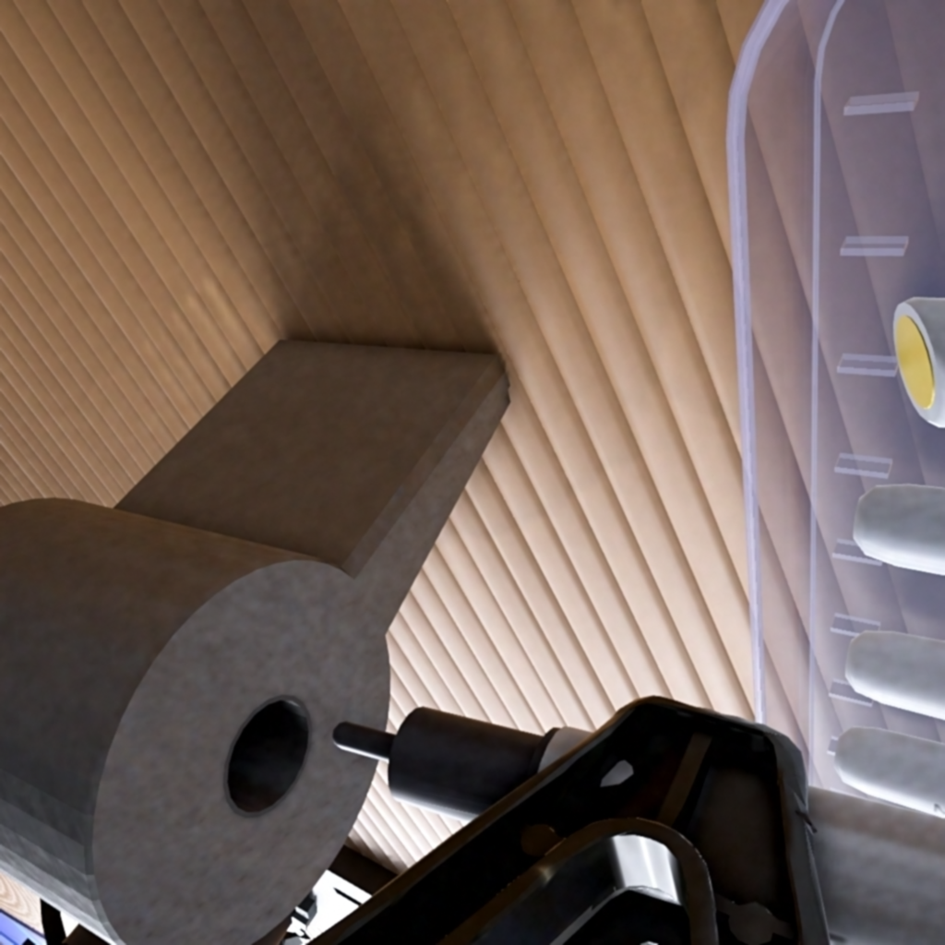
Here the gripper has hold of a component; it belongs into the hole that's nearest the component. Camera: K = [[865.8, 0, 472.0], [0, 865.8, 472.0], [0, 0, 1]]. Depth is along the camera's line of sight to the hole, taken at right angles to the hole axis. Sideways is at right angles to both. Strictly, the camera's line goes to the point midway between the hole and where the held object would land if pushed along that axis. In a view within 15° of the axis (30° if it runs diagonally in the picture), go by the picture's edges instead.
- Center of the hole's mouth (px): (270, 755)
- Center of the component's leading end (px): (334, 731)
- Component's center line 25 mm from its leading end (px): (560, 794)
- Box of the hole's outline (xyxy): [227, 700, 308, 811]
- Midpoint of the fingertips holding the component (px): (719, 777)
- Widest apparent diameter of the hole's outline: 120 px
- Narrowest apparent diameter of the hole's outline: 69 px
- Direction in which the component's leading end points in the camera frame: [-0.89, -0.09, 0.46]
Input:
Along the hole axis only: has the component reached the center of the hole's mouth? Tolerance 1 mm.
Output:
No
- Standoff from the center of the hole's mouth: 1.01 cm
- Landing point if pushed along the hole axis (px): (264, 705)
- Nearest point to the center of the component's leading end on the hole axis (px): (339, 784)
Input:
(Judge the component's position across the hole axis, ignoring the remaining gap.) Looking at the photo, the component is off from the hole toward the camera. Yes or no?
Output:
Yes
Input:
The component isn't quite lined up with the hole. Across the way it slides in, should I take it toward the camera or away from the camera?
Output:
away
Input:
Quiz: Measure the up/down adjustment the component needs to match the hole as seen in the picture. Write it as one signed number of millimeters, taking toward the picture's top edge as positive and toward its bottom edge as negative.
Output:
-4.6 mm
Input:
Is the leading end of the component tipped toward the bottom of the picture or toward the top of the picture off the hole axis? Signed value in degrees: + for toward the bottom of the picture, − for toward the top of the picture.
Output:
4
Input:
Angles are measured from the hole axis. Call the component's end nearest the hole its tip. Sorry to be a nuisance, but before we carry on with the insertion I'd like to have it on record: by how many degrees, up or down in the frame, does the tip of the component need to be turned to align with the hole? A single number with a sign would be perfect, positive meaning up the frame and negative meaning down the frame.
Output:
+4°
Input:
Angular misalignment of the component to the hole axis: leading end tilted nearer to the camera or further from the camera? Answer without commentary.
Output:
Nearer
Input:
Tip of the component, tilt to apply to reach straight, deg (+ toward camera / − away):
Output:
-2°
